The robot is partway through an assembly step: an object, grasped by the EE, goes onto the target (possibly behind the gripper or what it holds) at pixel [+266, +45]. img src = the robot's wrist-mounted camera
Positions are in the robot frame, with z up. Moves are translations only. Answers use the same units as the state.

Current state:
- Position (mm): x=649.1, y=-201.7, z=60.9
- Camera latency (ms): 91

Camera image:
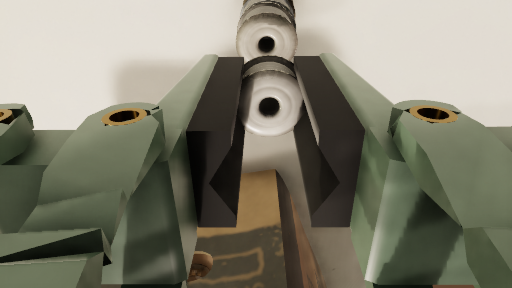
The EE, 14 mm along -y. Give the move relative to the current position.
x=0.0, y=-14.0, z=0.0
